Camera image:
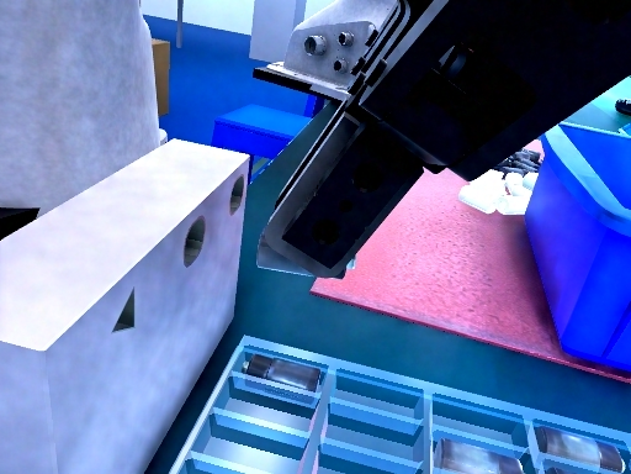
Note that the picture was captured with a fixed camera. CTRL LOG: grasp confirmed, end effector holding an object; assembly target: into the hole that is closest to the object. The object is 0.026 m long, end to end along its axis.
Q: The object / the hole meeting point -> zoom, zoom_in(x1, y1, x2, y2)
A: zoom_in(140, 70, 390, 320)
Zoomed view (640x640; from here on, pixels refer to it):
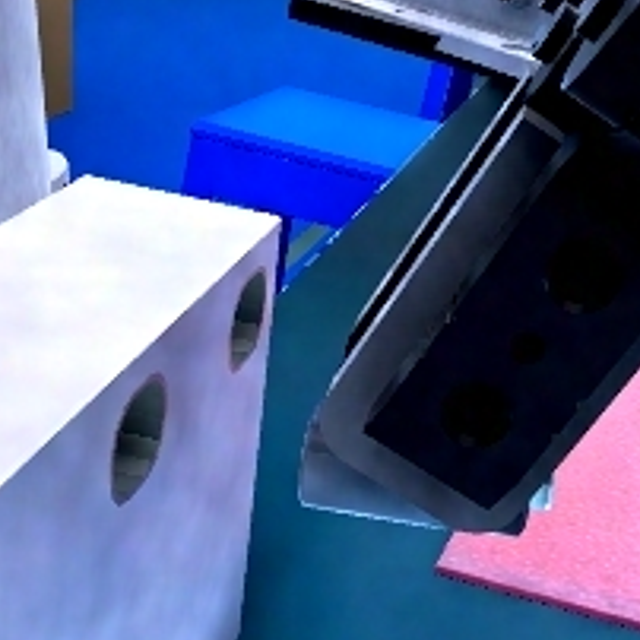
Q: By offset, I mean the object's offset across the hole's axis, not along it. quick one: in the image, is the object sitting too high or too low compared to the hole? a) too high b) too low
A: a
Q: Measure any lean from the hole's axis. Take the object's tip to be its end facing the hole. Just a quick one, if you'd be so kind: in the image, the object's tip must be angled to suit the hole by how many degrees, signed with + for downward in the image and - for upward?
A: -4°
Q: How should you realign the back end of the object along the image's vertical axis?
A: Tilt it down
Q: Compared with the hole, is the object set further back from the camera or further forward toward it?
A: Further back
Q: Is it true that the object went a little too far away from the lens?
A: Yes
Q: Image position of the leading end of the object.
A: (308, 450)
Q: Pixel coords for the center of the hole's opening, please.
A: (139, 438)
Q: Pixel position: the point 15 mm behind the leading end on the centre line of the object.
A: (447, 473)
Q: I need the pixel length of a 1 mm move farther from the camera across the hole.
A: 3.0
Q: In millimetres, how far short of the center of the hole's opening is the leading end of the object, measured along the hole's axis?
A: 18 mm
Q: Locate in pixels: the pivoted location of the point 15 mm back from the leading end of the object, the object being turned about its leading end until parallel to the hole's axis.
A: (444, 481)
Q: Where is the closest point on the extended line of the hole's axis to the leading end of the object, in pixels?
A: (299, 475)
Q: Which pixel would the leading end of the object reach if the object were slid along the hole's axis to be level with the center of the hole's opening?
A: (151, 414)
